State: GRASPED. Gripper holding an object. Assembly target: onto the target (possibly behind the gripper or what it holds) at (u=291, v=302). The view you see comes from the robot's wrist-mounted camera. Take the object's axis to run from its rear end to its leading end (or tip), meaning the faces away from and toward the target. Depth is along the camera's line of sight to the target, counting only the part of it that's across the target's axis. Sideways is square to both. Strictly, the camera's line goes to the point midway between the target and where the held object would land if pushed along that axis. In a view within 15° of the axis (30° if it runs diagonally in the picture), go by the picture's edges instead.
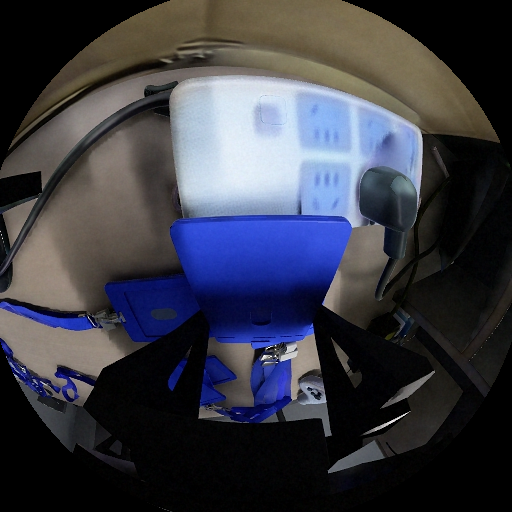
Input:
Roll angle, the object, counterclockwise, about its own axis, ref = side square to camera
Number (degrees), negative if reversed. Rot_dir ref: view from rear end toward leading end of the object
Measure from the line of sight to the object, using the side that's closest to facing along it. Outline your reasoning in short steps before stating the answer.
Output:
Across its leading end, its midline runs from (200, 301) to (320, 298)
Square to the camera, that would run from (201, 302) to (320, 297)
So it's rolled about 2° clockwise
Answer: -2
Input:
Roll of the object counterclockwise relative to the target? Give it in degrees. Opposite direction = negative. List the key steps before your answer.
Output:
Across its leading end, its midline runs from (200, 301) to (320, 298)
Matched to the target, that would run from (200, 300) to (319, 299)
So it's rolled about 2° counterclockwise
Answer: 2
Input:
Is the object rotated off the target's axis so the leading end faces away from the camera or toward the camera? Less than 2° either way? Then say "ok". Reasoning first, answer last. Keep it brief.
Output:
Leading end at (261, 301)
10 mm back along its center line: (261, 317)
If it were straight, that would be at (266, 314)
The difference has a component of 2.0 px away from the camera
At about 1.28 px/mm, that's 2.0 / 1.28 = 1.6 mm
Its rear end leans asin(1.6 / 10) = 9° that way, so its leading end points toward the camera
Answer: Toward
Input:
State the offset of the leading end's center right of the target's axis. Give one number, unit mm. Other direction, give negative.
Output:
-17.4
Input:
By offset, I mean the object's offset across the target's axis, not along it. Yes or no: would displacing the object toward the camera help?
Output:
No
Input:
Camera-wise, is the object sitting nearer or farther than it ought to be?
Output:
nearer
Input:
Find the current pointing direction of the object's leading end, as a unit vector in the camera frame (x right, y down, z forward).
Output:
[-0.02, -0.68, 0.73]
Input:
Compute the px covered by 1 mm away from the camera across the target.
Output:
0.8
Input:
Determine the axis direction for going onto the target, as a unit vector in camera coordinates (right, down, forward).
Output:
[-0.24, -0.44, 0.86]
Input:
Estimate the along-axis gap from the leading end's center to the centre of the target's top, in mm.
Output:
27.5 mm
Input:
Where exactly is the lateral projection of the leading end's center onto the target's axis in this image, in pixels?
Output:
(305, 326)
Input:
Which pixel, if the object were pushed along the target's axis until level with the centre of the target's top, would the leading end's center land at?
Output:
(250, 275)
